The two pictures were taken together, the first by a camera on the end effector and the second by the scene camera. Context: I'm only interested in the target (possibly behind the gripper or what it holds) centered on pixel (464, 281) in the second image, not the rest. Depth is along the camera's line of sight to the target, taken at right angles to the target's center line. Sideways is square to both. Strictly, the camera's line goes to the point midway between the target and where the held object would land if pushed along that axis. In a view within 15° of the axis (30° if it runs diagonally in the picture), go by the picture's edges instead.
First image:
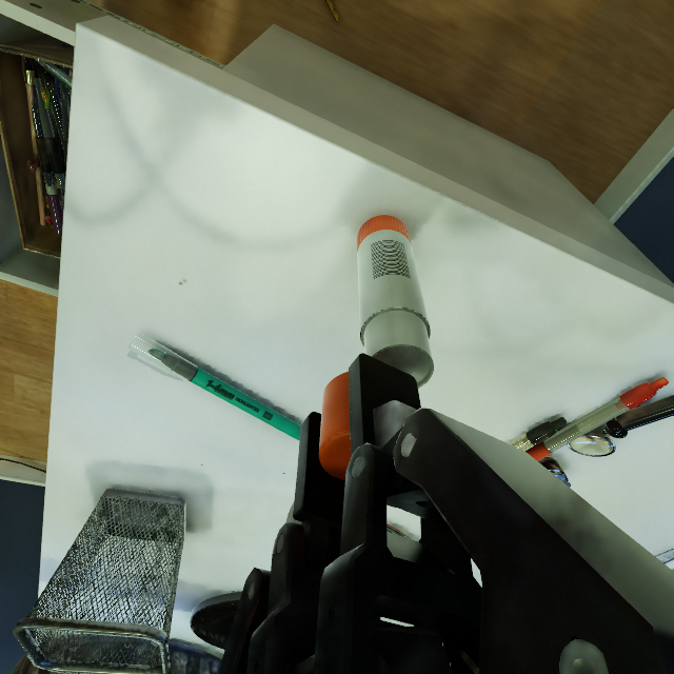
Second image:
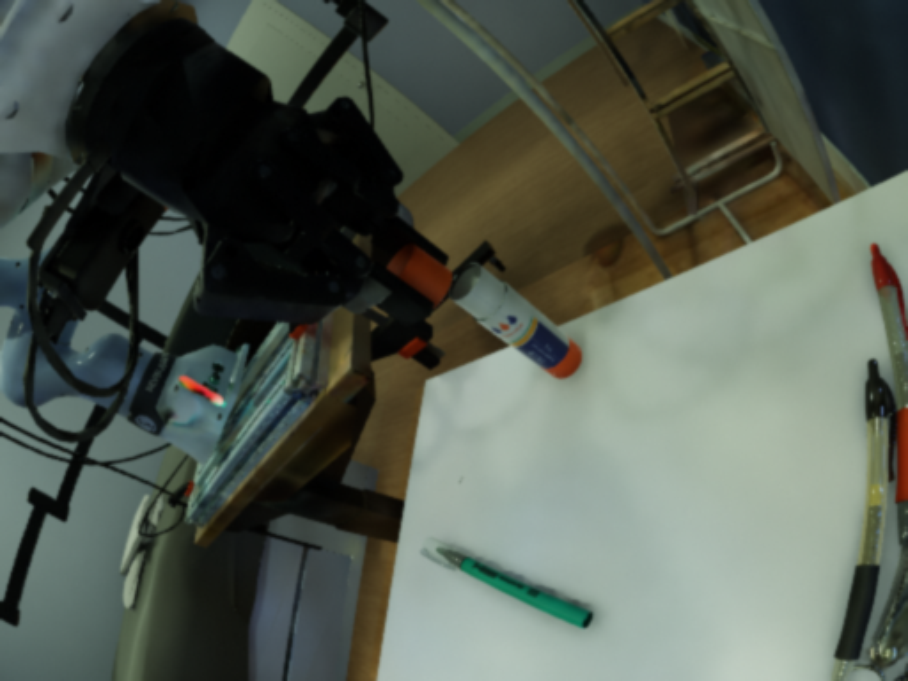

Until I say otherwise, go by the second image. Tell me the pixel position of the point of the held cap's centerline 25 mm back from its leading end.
(396, 265)
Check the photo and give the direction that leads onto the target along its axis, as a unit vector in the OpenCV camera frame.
[0.71, 0.46, 0.53]
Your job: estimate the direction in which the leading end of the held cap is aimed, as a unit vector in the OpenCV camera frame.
[0.73, 0.47, 0.50]
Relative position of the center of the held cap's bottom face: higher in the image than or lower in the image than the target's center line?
lower
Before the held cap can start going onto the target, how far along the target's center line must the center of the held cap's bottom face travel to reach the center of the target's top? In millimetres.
10.3 mm
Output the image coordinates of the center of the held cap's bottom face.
(434, 291)
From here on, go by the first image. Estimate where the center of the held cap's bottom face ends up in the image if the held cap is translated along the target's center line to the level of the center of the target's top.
(362, 377)
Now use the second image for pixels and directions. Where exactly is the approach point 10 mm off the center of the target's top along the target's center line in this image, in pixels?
(450, 270)
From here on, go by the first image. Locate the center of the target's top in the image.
(399, 370)
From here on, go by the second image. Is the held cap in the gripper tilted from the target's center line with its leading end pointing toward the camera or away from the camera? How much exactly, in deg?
toward, 2 deg
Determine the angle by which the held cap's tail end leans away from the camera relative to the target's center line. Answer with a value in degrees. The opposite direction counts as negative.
2
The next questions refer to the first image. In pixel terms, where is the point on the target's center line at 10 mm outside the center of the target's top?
(402, 390)
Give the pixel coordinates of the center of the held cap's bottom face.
(363, 398)
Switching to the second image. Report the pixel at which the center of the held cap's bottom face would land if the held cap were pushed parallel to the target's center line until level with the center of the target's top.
(448, 301)
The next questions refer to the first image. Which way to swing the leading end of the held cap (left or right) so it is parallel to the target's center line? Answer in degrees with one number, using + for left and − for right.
1
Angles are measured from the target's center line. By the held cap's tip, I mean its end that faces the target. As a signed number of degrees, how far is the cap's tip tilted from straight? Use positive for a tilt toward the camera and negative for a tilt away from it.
-2°
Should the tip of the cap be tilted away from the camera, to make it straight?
No
